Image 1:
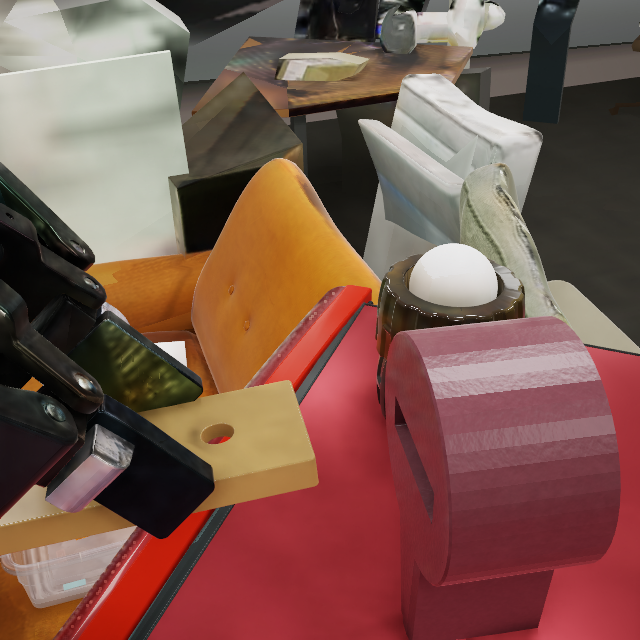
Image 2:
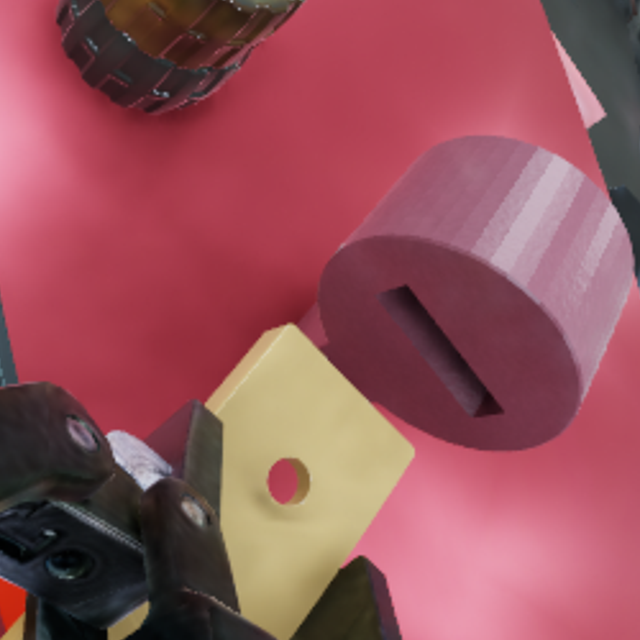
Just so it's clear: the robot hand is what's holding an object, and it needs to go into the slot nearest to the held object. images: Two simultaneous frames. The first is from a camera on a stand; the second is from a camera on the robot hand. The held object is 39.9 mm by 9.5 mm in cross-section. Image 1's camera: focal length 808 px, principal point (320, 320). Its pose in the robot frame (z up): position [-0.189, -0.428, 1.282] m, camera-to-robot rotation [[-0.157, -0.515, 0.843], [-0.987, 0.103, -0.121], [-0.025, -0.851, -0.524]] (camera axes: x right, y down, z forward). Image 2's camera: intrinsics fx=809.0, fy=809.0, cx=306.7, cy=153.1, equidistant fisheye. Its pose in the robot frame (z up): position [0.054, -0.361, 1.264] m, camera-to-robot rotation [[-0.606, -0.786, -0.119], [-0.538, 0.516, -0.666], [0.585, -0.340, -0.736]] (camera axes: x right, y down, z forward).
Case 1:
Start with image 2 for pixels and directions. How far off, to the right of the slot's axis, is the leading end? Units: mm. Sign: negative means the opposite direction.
-13.1
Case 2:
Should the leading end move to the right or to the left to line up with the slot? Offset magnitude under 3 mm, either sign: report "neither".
right
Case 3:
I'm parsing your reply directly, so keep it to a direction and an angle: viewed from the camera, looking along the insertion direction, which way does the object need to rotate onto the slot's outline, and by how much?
clockwise 3°
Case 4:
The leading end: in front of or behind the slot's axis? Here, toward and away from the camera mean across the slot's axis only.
in front
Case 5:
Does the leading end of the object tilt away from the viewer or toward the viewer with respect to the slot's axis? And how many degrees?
toward, 5°
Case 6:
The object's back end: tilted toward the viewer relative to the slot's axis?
no
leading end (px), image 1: (304, 429)
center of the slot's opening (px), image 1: (412, 456)
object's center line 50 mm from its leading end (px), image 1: (129, 465)
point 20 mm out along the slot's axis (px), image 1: (341, 465)
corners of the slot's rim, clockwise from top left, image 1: (395, 395), (434, 493), (432, 525), (394, 425)
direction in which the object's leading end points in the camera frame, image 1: [0.97, -0.19, 0.13]
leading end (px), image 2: (343, 391)
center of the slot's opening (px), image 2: (441, 355)
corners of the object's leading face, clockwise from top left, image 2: (267, 327), (291, 320), (418, 451), (391, 453)
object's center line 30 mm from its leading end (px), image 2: (260, 503)
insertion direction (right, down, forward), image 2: [0.54, -0.52, 0.67]
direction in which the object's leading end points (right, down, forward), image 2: [0.55, -0.58, 0.61]
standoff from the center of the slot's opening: 28.0 mm
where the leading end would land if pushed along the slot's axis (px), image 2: (407, 305)
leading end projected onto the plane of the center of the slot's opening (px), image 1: (399, 417)
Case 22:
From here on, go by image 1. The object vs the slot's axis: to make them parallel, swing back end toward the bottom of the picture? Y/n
no
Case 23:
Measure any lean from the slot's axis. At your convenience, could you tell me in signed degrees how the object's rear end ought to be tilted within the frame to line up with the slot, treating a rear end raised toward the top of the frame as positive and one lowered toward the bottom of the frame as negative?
+5°
